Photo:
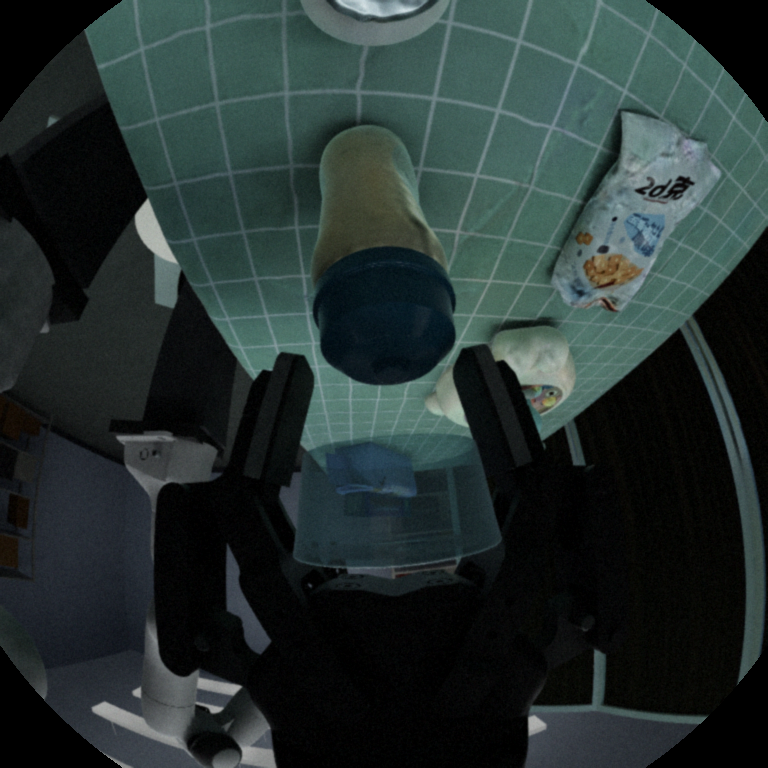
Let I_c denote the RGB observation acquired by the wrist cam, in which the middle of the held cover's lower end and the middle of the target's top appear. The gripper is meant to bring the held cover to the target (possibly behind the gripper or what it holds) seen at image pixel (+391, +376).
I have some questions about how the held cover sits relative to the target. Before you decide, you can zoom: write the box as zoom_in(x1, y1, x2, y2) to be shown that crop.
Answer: zoom_in(280, 360, 540, 620)
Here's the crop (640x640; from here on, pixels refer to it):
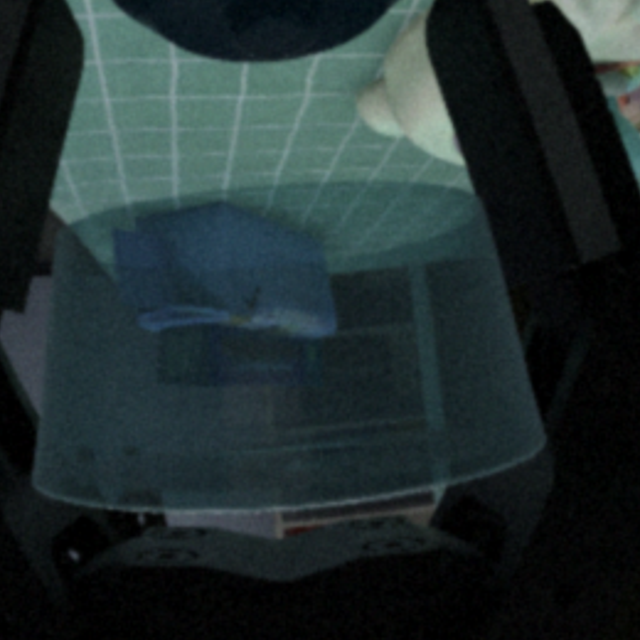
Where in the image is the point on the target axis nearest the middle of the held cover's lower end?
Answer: (292, 228)
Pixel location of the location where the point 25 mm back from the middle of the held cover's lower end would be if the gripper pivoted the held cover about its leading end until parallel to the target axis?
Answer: (289, 459)
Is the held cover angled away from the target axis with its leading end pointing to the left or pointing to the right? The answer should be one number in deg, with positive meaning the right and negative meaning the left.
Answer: 0
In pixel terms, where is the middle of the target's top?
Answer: (274, 39)
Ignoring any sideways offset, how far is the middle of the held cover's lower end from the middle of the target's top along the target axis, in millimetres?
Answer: 23.4 mm
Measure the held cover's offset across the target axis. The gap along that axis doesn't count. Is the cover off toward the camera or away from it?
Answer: away
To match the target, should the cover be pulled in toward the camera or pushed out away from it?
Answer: Pulled in
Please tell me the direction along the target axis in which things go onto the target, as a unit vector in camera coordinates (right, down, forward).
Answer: [-0.08, -0.89, 0.45]
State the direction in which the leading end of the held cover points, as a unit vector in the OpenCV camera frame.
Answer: [-0.07, -0.92, 0.39]
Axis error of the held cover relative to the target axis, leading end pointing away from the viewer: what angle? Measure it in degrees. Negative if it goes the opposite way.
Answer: -4
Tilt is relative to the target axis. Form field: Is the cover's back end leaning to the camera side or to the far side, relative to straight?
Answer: The back end leans 4° to the far side.
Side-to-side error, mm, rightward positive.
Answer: -2.5 mm
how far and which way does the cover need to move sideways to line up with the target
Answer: 2.5 mm right
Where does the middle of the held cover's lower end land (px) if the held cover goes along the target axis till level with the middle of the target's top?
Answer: (255, 51)
